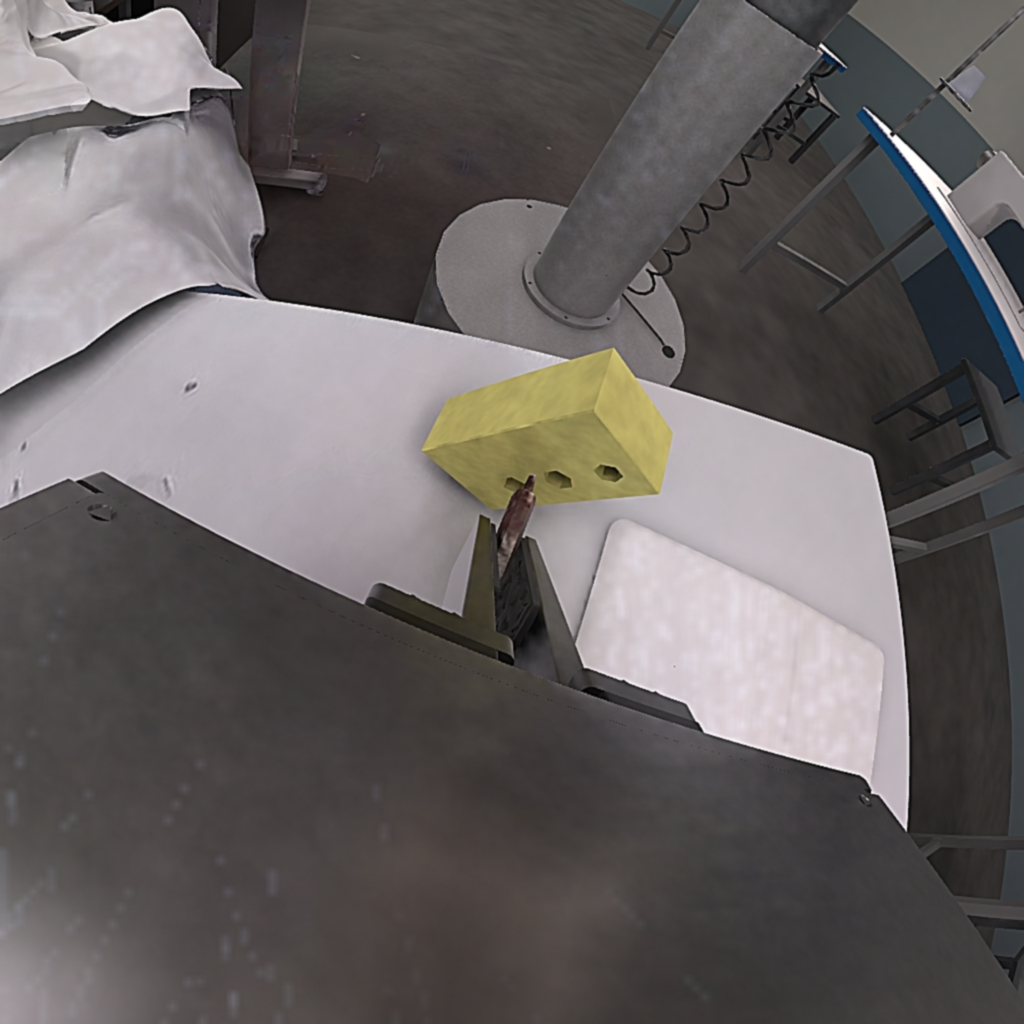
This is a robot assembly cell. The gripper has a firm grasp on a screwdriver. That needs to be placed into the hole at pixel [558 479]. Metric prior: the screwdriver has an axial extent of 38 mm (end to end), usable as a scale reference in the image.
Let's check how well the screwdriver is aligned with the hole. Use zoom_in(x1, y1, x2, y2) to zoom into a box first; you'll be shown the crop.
zoom_in(450, 430, 600, 580)
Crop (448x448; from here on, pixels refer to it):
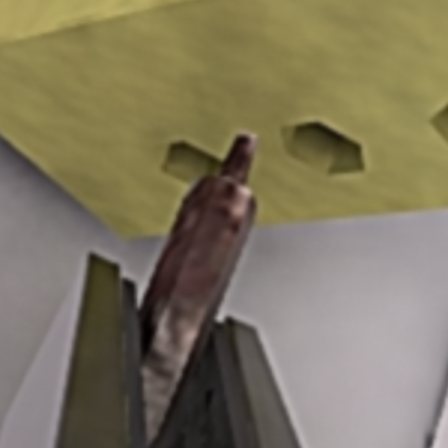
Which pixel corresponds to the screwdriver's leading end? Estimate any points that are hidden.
[248, 136]
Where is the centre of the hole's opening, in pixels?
[322, 149]
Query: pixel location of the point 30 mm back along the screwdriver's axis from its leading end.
[150, 378]
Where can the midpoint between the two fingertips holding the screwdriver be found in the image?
[129, 379]
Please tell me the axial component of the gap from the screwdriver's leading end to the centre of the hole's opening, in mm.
4.4 mm
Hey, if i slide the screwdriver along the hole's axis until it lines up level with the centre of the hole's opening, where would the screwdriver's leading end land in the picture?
[260, 105]
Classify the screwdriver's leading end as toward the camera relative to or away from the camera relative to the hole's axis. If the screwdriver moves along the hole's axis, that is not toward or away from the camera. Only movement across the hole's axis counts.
Toward
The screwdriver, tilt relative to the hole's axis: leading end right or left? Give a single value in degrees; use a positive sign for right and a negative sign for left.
1.4
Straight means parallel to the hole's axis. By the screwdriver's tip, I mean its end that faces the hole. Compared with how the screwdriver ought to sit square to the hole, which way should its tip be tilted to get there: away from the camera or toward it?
Away from the camera
